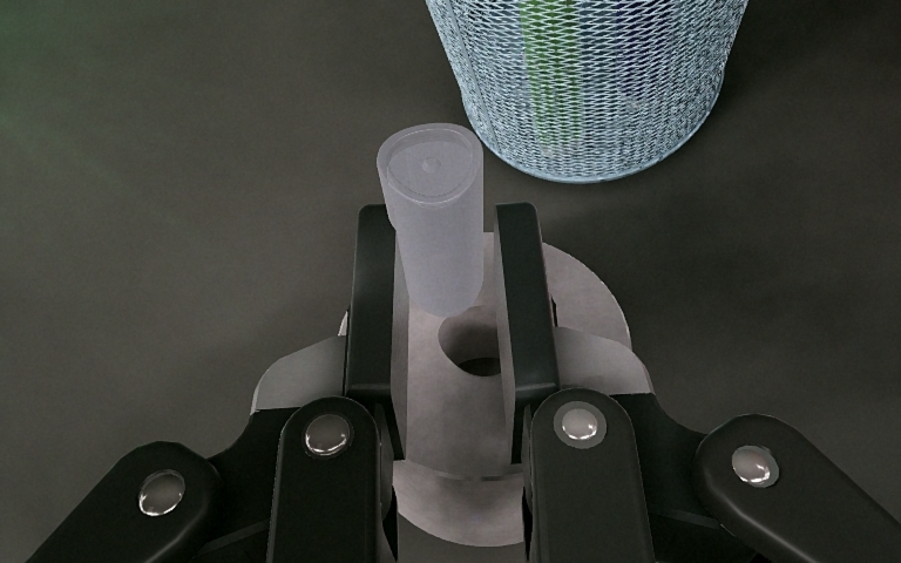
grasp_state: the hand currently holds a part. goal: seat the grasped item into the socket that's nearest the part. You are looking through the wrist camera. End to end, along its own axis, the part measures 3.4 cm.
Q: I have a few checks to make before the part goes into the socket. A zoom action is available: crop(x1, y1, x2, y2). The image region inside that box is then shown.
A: crop(190, 0, 650, 460)
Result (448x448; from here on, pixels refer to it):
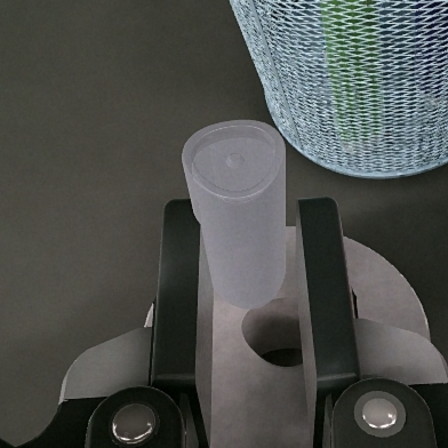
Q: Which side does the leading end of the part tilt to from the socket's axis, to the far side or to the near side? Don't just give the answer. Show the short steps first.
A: Leading end at (247, 273)
30 mm back along its center line: (236, 174)
If it were straight, that would be at (235, 153)
The difference has a component of 19.3 px to the near side
At about 4.29 px/mm, that's 19.3 / 4.29 = 4.5 mm
Its back end leans asin(4.5 / 30) = 9° that way, so its leading end points to the far side
Answer: Far side
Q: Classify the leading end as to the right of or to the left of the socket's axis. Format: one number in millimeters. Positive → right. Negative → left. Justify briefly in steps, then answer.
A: Leading end at (247, 273), socket at (284, 329)
Gap along the axis ≈ 16.2 mm
Pushed straight in, it lands at (252, 321)
Its miss has a component of 30.9 px left
Scale that way ≈ 4.72 px/mm
Offset = 30.9 / 4.72 = 6.5 mm
Answer: -6.5
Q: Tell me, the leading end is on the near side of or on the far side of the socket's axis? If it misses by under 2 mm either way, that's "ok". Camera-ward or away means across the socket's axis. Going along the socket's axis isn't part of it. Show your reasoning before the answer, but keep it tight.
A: Leading end at (247, 273), socket at (284, 329)
Gap along the axis ≈ 16.2 mm
Pushed straight in, it lands at (252, 321)
Its miss has a component of 10.0 px to the far side
Scale that way ≈ 3.9 px/mm
Offset = 10.0 / 3.9 = 2.6 mm
Answer: Far side
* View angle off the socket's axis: 34°
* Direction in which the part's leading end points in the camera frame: [0.05, 0.51, 0.86]
